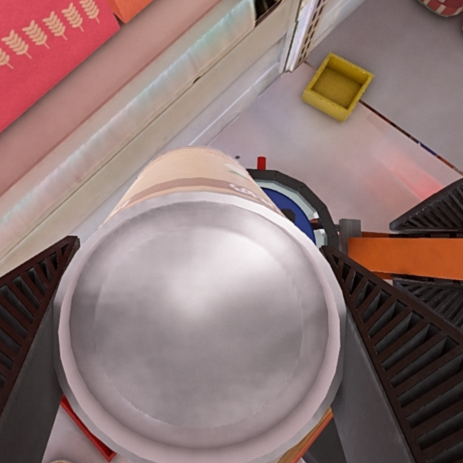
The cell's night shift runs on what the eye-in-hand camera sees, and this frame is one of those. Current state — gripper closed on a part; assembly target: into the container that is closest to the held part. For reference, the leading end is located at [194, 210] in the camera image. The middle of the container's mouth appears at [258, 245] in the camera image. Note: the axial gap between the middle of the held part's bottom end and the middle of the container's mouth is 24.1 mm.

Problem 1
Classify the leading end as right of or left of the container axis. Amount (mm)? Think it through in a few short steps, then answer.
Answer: Leading end at [194, 210], container at [258, 245]
Gap along the axis ≈ 24.1 mm
Pushed straight in, it lands at [198, 215]
Its miss has a component of 59.5 px left
Scale that way ≈ 1.97 px/mm
Offset = 59.5 / 1.97 = 30.2 mm
Final answer: left, 30.2 mm

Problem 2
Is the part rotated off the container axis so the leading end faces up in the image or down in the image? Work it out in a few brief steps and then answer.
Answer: Leading end at [194, 210]
50 mm back along its center line: [195, 247]
If it were straight, that would be at [180, 196]
The difference has a component of 50.3 px down in the image
At about 2.95 px/mm, that's 50.3 / 2.95 = 17.1 mm
Its tail end leans asin(17.1 / 50) = 20° that way, so its leading end points up in the image
Final answer: up

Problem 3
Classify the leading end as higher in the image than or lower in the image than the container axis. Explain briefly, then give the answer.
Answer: Leading end at [194, 210], container at [258, 245]
Gap along the axis ≈ 24.1 mm
Pushed straight in, it lands at [198, 215]
Its miss has a component of 30.4 px up in the image
Scale that way ≈ 2.0 px/mm
Offset = 30.4 / 2.0 = 15.2 mm
Final answer: higher

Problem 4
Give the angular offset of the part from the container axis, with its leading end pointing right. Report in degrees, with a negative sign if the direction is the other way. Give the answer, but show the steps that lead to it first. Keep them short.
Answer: Leading end at [194, 210]
50 mm back along its center line: [195, 247]
If it were straight, that would be at [180, 196]
The difference has a component of 13.4 px right
At about 2.89 px/mm, that's 13.4 / 2.89 = 4.6 mm
Its tail end leans asin(4.6 / 50) = 5° that way, so its leading end points left
Final answer: -5

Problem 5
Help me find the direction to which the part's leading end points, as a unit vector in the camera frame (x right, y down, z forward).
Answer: [0.02, -0.09, 1.00]

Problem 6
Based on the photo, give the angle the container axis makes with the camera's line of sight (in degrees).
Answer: 3°

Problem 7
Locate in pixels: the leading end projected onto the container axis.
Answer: [261, 244]
